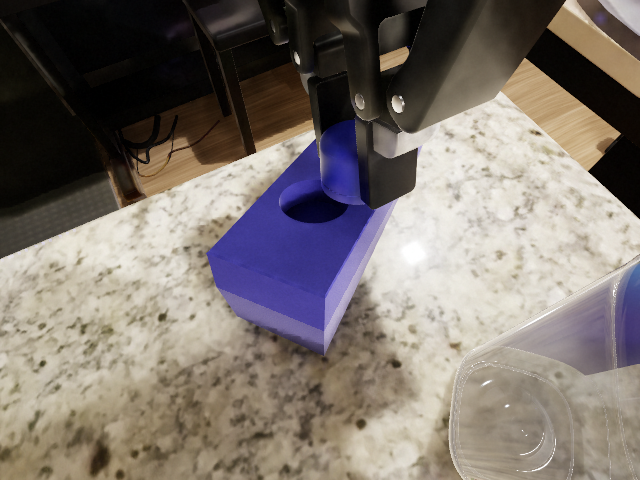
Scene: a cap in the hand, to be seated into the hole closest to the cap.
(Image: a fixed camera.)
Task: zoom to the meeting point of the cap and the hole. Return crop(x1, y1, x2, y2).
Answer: crop(210, 60, 510, 360)
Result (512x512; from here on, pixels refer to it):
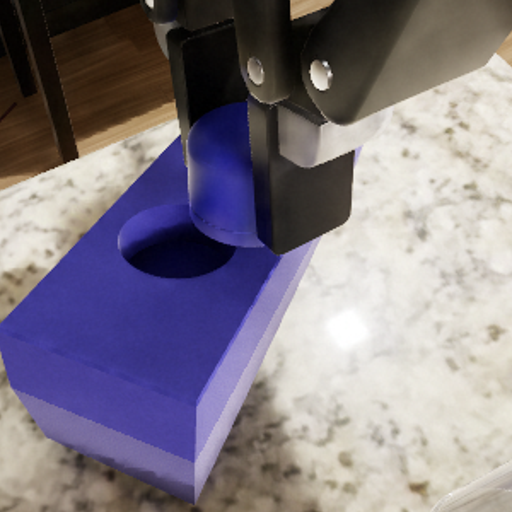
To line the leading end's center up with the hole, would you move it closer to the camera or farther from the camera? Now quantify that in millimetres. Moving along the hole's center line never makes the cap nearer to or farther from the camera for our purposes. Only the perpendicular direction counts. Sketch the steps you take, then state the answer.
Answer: Leading end at [251, 208], hole at [177, 238]
Gap along the axis ≈ 12.6 mm
Pushed straight in, it lands at [247, 248]
Its miss has a component of 6.4 px closer to the camera
Scale that way ≈ 2.38 px/mm
Offset = 6.4 / 2.38 = 2.7 mm
=> farther, 2.7 mm
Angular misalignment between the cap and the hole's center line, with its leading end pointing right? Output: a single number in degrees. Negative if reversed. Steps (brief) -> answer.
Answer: Leading end at [251, 208]
10 mm back along its center line: [251, 174]
If it were straight, that would be at [254, 173]
The difference has a component of 2.8 px left
At about 4.23 px/mm, that's 2.8 / 4.23 = 0.7 mm
Its tail end leans asin(0.7 / 10) = 4° that way, so its leading end points right
=> 4
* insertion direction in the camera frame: [-0.01, 0.71, 0.70]
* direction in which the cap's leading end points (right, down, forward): [0.06, 0.71, 0.70]
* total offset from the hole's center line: 18.7 mm
